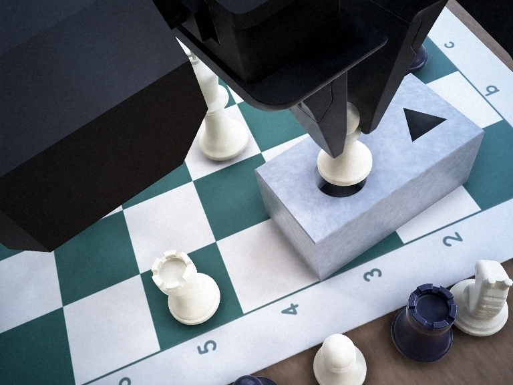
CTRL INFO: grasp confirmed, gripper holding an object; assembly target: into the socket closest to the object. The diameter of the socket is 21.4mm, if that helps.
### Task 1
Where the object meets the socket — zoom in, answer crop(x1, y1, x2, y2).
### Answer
crop(300, 120, 420, 240)
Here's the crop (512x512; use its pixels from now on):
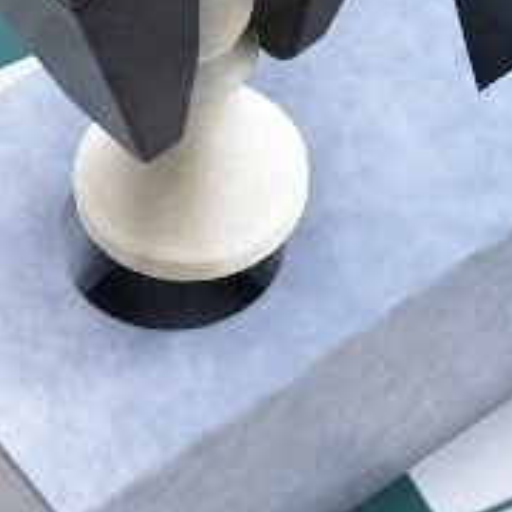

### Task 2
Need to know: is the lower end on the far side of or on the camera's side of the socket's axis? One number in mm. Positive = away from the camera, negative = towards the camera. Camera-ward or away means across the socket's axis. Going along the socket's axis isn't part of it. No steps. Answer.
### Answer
-1.8

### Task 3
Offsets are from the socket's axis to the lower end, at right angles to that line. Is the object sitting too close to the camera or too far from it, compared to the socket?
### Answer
Too close

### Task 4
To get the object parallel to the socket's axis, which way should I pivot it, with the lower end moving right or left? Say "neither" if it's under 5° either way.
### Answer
neither

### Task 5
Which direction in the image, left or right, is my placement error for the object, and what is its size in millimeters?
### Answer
Right, 1.8 mm

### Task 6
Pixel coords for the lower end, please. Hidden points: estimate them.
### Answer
(190, 190)

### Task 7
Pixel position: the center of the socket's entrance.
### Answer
(171, 232)

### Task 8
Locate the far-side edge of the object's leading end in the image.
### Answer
(187, 100)

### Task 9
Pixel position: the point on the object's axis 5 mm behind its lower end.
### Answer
(188, 157)

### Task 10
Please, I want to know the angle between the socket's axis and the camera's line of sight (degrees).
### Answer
34°

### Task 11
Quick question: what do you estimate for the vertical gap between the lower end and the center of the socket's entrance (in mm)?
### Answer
9.4 mm

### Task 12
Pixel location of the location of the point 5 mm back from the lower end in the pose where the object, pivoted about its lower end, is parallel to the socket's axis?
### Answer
(189, 158)

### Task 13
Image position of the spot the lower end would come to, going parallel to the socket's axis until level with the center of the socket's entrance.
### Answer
(191, 248)
